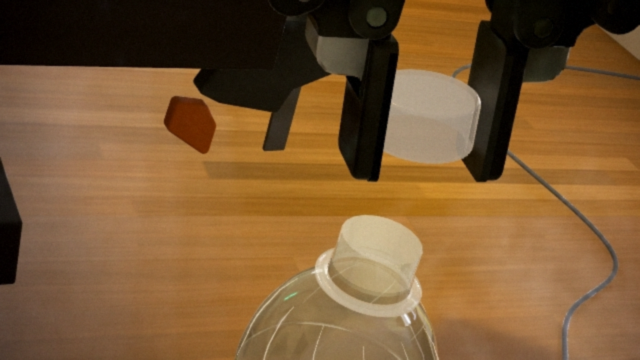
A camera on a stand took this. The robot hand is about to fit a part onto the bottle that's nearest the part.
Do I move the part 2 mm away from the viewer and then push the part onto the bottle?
No. Tilt the part's top 7.0 degrees to the right, pivoting on its bottom. Then make that move, and guide it straight on.
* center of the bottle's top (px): (382, 238)
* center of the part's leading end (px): (418, 136)
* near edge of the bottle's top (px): (374, 260)
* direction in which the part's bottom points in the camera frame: [-0.12, 0.86, 0.50]
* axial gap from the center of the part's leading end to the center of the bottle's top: 35 mm
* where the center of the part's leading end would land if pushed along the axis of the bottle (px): (382, 242)
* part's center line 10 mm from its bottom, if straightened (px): (429, 104)
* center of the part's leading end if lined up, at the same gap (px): (417, 133)
